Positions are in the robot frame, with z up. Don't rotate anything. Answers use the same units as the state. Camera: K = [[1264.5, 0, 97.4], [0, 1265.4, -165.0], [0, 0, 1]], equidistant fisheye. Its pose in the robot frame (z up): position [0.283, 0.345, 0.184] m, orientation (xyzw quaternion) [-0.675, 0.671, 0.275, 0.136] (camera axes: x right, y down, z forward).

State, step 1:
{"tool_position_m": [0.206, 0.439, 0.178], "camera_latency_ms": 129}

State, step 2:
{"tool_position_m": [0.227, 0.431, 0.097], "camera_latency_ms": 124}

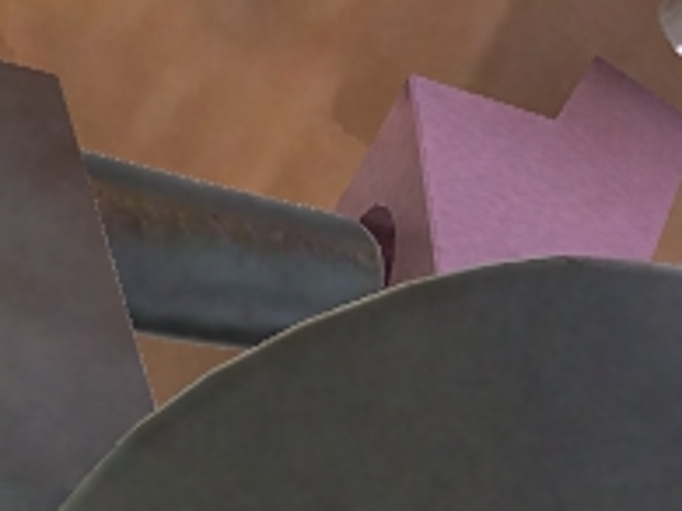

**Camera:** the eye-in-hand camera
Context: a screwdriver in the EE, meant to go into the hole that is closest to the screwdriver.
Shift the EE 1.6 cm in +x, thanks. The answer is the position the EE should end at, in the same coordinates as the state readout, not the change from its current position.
[0.243, 0.431, 0.097]
